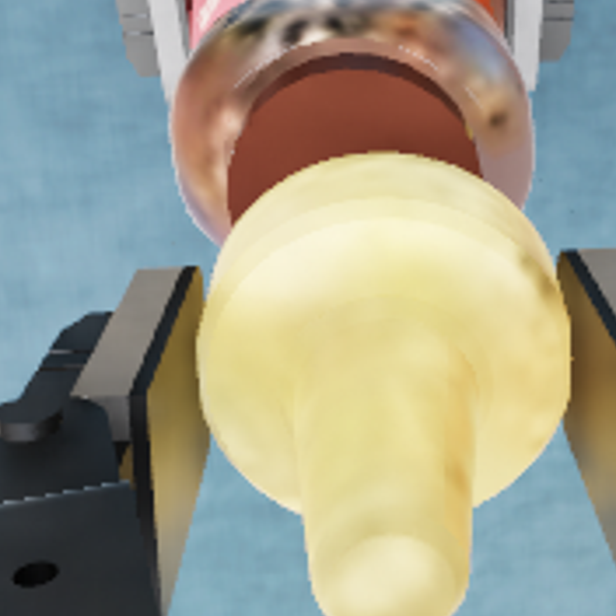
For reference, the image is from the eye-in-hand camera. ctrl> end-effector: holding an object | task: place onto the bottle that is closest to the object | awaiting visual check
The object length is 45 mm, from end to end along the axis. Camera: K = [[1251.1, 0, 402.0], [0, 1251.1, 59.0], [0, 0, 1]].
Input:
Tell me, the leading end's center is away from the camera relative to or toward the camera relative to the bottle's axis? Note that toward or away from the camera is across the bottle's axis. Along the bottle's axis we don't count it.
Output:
away

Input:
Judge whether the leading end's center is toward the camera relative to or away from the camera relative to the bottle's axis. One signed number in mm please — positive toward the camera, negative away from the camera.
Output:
-3

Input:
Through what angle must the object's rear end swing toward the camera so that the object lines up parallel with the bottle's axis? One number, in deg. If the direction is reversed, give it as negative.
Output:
1

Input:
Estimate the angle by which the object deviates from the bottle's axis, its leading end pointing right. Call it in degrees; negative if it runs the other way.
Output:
1
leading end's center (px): (383, 312)
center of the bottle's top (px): (354, 193)
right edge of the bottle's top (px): (483, 186)
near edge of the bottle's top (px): (348, 69)
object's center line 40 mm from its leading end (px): (391, 531)
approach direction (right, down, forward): [-0.05, -0.27, 0.96]
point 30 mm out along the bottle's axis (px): (358, 287)
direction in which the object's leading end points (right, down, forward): [-0.03, -0.29, 0.96]
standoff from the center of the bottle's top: 31 mm
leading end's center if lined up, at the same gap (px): (358, 290)
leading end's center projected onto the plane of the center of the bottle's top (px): (375, 212)
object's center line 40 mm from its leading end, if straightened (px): (398, 522)
